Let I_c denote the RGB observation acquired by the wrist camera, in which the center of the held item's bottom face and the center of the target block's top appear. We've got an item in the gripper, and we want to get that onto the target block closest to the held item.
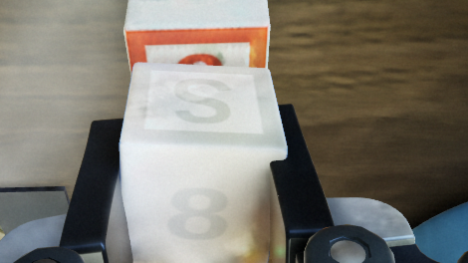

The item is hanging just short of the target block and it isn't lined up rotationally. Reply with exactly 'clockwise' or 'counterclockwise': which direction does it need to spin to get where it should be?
counterclockwise
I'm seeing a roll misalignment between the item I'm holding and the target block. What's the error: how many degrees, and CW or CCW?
6° CW
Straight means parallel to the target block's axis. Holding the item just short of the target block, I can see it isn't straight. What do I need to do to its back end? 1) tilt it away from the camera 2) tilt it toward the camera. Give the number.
1
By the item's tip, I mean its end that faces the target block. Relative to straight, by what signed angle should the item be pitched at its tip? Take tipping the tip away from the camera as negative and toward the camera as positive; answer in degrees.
+14°
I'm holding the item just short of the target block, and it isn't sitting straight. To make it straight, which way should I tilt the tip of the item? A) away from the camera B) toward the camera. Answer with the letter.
B
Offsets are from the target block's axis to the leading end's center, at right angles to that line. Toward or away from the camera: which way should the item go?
Toward the camera
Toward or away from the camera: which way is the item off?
Away from the camera
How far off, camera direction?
7.6 mm too far from the camera.
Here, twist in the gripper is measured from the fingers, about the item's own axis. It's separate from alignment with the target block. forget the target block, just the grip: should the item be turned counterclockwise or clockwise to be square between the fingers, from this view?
counterclockwise
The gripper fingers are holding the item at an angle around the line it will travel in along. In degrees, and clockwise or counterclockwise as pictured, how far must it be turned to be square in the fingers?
8 degrees, counterclockwise
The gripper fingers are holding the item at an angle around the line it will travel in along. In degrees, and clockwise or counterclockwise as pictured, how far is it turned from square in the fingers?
8 degrees, clockwise
